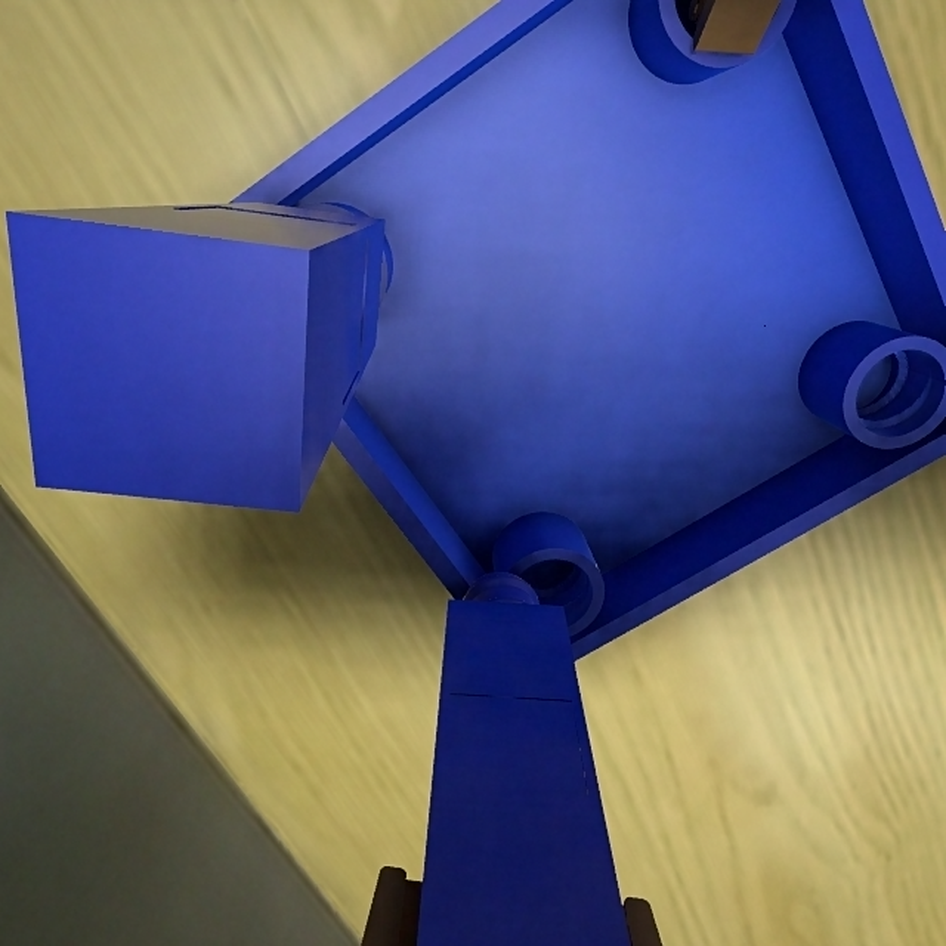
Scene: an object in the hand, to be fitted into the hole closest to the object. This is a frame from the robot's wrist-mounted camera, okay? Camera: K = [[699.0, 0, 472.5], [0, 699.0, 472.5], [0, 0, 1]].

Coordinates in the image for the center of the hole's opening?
(552, 595)
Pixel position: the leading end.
(499, 600)
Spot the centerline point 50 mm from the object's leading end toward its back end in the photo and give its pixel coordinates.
(504, 717)
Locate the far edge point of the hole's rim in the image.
(559, 629)
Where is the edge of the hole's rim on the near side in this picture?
(544, 560)
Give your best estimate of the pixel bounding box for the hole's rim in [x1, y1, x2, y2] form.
[510, 559, 593, 630]
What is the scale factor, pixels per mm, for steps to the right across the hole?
3.4
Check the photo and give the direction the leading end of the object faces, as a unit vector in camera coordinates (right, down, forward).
[0.01, -0.36, 0.93]
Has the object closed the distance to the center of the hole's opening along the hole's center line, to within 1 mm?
Yes
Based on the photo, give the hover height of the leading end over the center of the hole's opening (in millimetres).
0.8 mm
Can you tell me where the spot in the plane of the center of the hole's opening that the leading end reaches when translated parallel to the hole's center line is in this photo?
(499, 599)
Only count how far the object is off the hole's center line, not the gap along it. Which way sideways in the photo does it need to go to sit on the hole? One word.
right
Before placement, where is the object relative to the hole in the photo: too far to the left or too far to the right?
It's too far to the left.
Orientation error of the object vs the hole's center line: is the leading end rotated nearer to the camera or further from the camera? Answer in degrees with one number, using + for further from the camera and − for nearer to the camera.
1.2
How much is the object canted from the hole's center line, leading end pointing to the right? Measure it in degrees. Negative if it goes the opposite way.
3.7
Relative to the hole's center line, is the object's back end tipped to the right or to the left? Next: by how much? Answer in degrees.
Left, 3.7°
